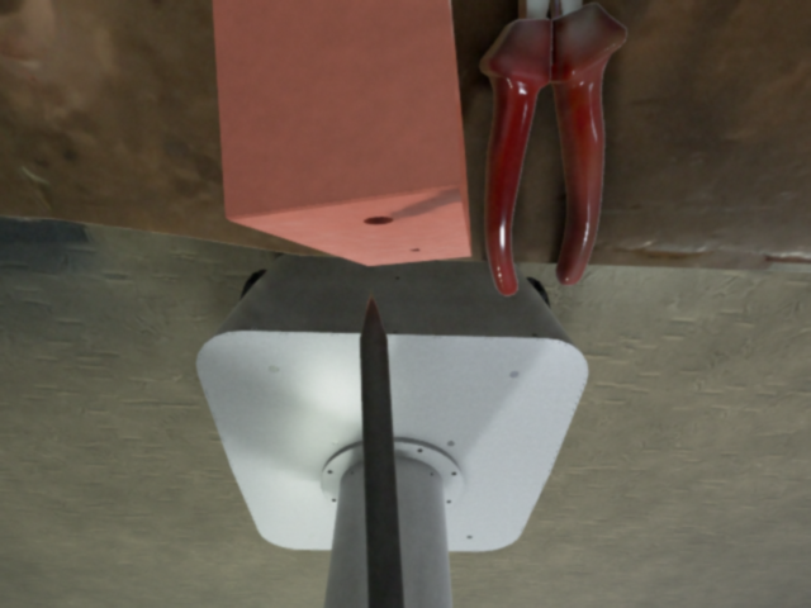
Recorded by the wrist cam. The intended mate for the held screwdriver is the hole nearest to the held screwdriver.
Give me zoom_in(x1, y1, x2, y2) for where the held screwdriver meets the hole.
zoom_in(260, 170, 510, 420)
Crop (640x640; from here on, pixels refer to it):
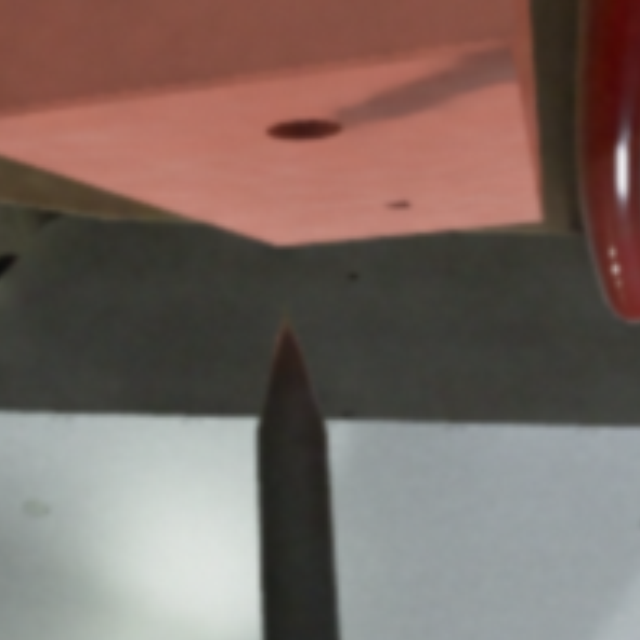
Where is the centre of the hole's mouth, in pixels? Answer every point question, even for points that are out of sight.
(304, 130)
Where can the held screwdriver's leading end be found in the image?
(285, 303)
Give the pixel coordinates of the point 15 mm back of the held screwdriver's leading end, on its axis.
(293, 468)
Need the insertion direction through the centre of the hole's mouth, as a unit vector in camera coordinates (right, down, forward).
[-0.07, -1.00, 0.01]
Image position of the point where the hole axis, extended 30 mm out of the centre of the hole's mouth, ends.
(326, 463)
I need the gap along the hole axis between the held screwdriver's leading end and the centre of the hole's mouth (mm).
15.5 mm
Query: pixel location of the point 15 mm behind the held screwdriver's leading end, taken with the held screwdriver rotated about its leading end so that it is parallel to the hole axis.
(296, 471)
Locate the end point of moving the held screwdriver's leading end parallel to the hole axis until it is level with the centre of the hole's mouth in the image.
(273, 129)
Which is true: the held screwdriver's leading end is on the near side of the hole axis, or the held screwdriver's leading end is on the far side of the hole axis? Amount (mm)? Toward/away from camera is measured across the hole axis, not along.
Near side, 0.7 mm
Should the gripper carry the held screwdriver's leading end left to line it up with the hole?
No
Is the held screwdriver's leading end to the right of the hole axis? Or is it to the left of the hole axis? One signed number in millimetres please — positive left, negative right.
2.7
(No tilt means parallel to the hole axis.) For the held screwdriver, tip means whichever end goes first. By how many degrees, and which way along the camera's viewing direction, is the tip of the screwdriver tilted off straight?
22° away from the camera
